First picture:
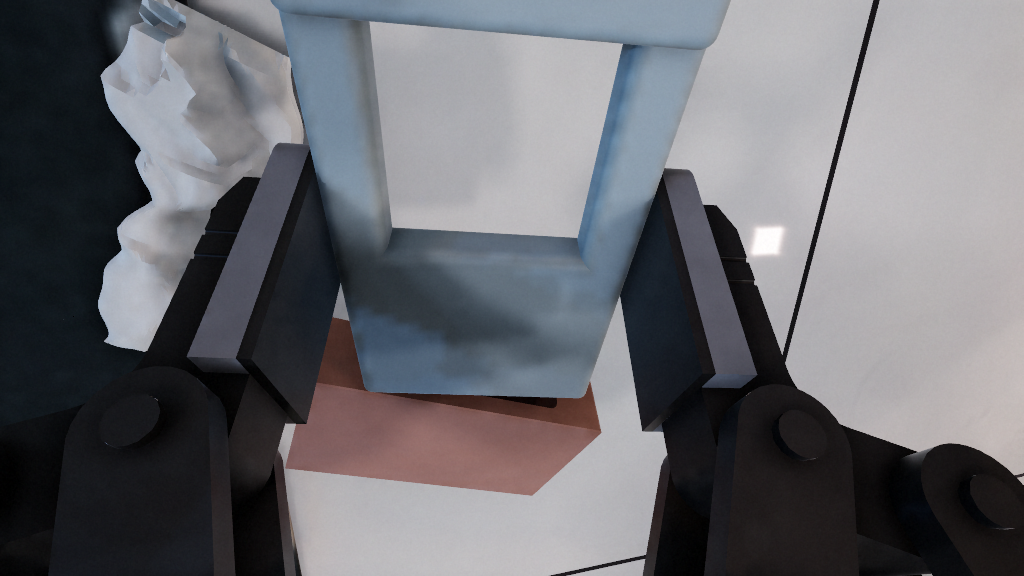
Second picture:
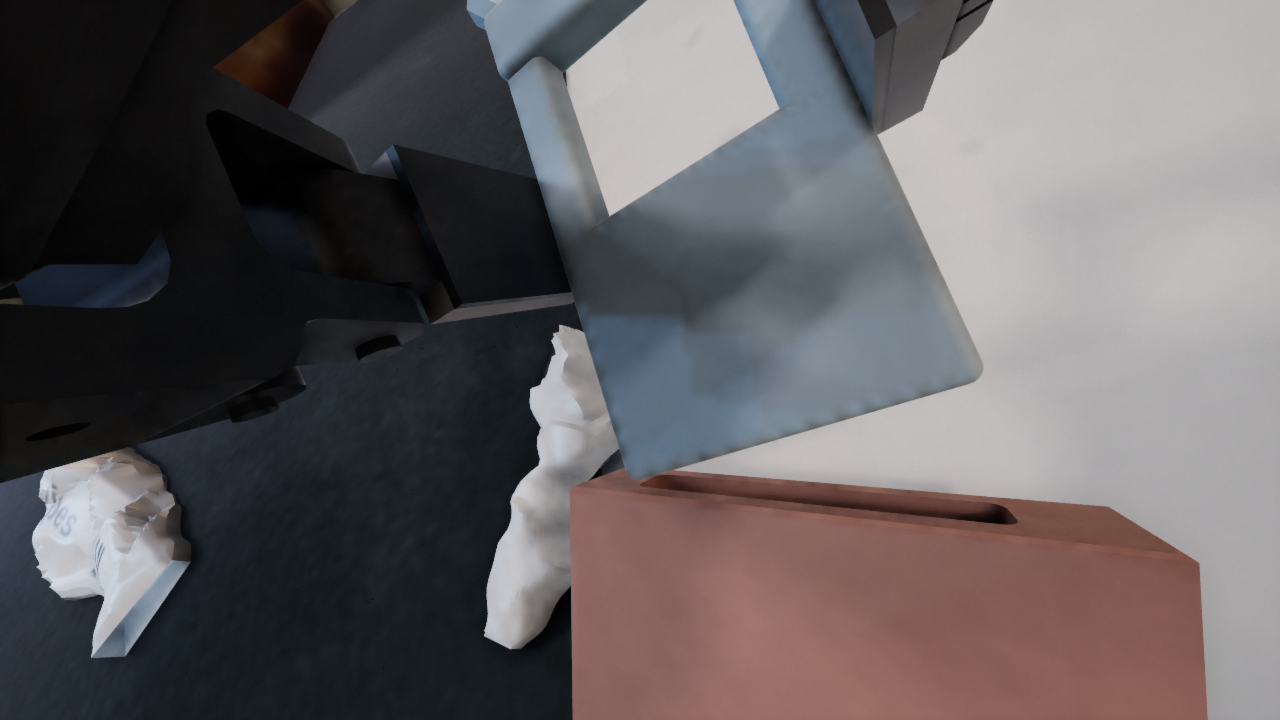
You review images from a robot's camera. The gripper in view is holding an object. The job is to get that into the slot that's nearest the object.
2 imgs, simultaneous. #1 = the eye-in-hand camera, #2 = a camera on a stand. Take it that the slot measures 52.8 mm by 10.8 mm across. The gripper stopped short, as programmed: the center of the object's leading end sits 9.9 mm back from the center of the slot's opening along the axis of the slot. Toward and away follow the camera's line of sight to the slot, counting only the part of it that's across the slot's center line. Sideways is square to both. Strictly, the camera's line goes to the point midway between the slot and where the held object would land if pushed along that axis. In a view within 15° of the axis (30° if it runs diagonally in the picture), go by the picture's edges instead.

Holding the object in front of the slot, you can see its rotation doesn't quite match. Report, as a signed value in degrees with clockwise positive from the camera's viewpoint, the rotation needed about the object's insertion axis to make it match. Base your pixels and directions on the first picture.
-3 degrees

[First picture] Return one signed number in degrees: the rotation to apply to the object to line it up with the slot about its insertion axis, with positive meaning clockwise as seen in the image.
-3

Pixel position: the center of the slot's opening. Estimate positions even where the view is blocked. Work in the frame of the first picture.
(465, 374)

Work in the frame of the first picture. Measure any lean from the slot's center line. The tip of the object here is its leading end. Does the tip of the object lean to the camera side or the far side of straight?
It leans to the far side, by 9°.

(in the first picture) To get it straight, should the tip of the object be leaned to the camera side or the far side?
Lean it 9° to the camera side.

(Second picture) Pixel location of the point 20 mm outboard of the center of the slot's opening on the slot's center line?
(797, 365)

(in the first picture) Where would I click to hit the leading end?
(477, 383)

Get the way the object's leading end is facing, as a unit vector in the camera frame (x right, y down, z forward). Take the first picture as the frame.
[-0.09, 0.71, 0.70]

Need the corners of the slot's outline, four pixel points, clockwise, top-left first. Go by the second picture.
(635, 486), (661, 473), (1003, 504), (1022, 526)

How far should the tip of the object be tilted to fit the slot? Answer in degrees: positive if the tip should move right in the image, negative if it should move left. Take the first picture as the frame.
-17°

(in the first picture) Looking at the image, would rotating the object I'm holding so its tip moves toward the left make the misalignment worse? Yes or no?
No

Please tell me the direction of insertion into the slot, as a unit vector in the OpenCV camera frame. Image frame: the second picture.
[0.02, 1.00, -0.03]

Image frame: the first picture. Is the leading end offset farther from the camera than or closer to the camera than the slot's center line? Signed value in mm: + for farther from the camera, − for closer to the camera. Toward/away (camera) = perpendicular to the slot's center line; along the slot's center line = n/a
-8.6

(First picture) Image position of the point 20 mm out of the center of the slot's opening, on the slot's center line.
(495, 327)

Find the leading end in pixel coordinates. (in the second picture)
(782, 437)

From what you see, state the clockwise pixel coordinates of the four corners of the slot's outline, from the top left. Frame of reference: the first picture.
(365, 337), (553, 375), (558, 409), (358, 373)

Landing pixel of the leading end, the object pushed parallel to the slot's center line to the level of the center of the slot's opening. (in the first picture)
(462, 405)

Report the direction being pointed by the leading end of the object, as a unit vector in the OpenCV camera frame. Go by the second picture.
[0.30, 0.94, -0.18]

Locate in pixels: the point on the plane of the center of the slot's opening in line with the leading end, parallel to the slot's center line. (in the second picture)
(784, 508)

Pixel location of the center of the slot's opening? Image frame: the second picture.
(800, 494)

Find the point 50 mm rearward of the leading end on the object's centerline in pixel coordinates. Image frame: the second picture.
(670, 134)

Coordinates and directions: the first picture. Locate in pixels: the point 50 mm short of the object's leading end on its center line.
(488, 202)

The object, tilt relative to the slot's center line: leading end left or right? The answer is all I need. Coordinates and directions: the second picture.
Right

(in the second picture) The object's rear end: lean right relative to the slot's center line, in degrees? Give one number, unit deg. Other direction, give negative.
-19

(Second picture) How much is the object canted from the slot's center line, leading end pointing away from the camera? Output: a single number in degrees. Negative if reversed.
-4

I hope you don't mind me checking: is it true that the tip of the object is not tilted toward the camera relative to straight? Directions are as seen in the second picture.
No
